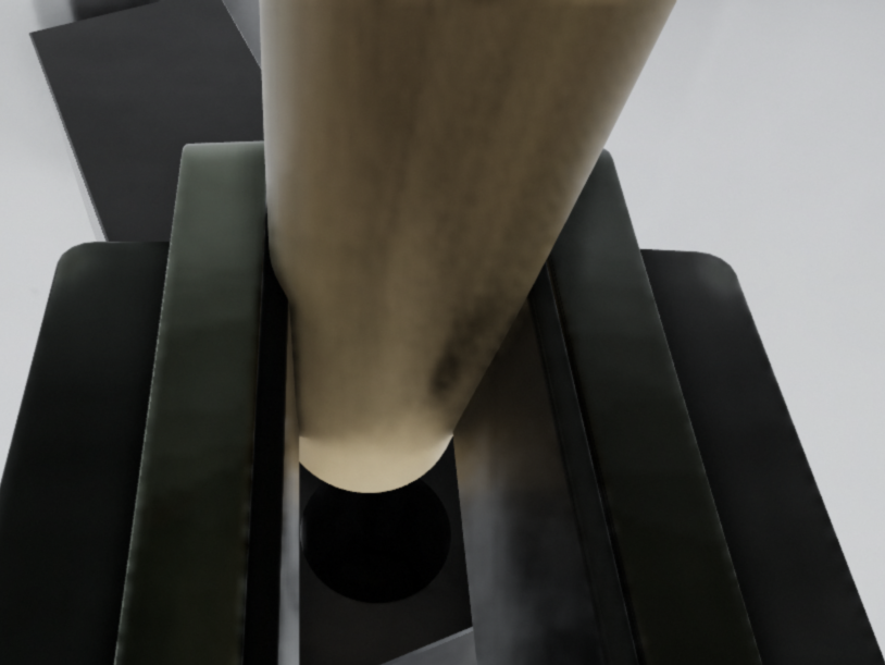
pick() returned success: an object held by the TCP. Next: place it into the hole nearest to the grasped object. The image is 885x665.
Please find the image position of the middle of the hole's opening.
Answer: (375, 530)
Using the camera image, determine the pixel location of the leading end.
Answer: (367, 405)
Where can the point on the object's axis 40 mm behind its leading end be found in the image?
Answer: (429, 119)
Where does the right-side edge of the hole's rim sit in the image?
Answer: (450, 537)
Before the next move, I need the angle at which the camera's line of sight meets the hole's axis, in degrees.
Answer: 25°
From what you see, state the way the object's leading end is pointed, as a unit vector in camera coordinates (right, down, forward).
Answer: [-0.03, 0.27, 0.96]
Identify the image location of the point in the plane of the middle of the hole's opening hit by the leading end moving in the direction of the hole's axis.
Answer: (360, 522)
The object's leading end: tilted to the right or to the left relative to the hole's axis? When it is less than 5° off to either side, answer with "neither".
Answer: neither
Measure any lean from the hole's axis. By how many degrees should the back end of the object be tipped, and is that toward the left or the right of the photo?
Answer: 3°, toward the left.
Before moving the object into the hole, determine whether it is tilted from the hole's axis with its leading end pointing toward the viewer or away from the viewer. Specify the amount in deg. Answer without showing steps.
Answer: Away, 15°
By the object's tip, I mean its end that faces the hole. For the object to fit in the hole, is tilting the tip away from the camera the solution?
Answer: No
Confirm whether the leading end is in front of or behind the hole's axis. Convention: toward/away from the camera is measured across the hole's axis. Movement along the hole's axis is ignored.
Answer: Behind
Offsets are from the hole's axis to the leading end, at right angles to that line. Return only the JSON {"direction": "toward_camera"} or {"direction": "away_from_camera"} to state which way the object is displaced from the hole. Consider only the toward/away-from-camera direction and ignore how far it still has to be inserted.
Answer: {"direction": "away_from_camera"}
